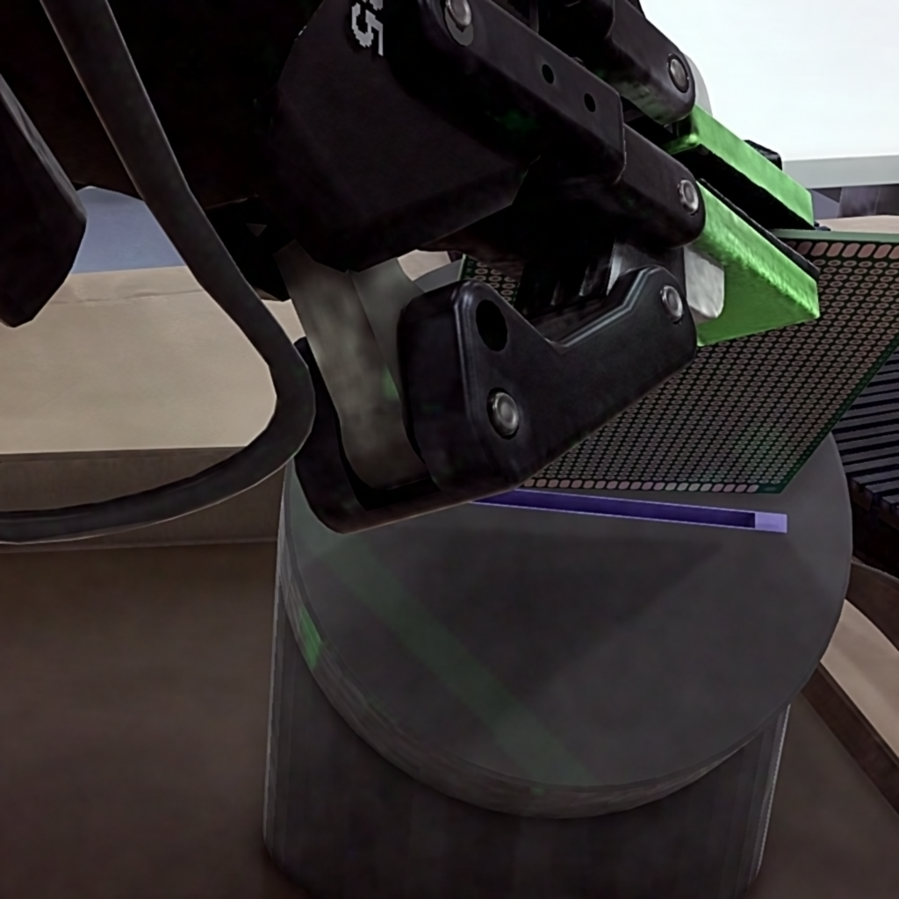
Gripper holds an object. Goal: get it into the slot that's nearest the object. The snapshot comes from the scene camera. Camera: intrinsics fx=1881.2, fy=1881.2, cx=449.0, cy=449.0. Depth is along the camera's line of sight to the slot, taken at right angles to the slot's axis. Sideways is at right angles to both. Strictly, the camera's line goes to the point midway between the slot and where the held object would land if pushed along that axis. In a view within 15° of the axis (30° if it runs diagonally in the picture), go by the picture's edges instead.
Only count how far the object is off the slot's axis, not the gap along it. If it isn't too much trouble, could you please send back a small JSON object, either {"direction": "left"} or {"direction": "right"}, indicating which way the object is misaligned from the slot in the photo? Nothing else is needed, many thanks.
{"direction": "right"}

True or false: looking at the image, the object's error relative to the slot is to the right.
True

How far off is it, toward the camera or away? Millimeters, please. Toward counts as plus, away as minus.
-1.5 mm

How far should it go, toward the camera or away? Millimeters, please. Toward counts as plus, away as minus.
+1.5 mm

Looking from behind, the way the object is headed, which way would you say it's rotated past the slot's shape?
Counterclockwise.

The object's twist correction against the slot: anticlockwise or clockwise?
The twist correction is clockwise.

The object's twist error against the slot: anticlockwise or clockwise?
The twist error is anticlockwise.
